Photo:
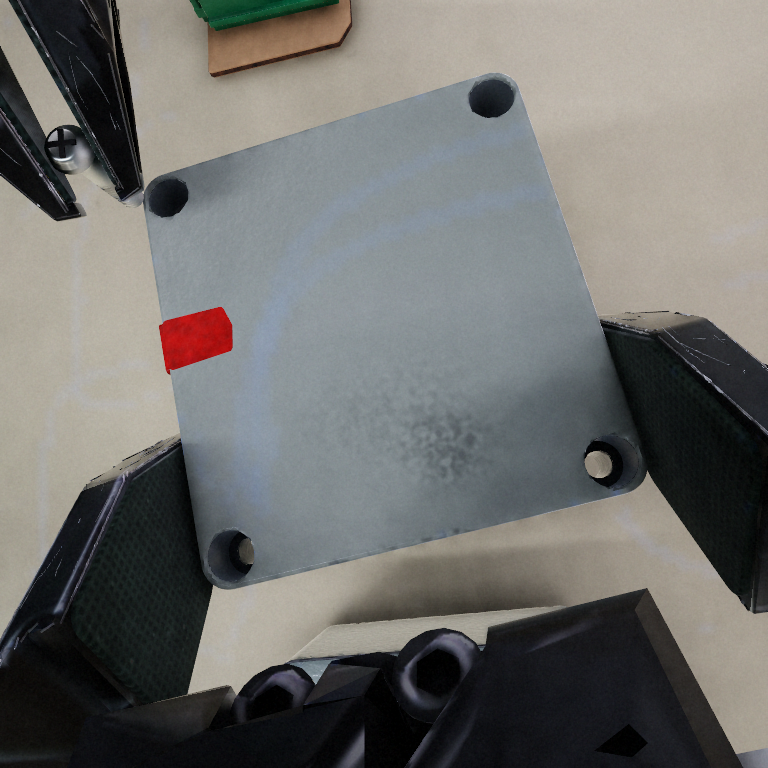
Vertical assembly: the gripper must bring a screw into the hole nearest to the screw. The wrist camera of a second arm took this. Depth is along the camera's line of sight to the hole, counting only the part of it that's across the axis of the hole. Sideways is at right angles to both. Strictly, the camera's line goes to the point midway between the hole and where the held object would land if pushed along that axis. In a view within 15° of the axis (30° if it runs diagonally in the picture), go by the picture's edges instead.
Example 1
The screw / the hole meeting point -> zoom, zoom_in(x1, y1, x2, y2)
zoom_in(0, 70, 290, 360)
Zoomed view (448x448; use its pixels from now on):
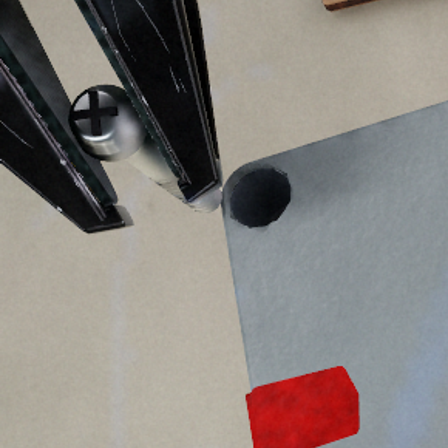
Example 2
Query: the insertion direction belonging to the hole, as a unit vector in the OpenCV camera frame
[0.15, 0.17, 0.97]
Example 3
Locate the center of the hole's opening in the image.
(258, 195)
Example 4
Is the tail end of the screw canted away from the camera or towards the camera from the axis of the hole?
Towards
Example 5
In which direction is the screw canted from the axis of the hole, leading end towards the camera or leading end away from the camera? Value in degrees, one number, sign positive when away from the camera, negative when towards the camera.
+12
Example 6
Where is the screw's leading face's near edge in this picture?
(220, 210)
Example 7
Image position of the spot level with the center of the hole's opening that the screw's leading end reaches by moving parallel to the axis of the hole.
(215, 205)
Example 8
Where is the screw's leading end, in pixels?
(207, 198)
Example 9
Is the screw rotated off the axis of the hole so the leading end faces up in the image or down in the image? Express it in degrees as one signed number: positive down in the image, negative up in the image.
-1
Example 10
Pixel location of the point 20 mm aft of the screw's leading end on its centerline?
(117, 130)
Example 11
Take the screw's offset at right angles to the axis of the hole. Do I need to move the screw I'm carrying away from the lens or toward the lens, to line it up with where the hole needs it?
I need to move it toward the lens.
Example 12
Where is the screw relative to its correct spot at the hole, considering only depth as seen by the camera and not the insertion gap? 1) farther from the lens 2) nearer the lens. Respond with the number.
1
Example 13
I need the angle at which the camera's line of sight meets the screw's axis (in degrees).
30 deg
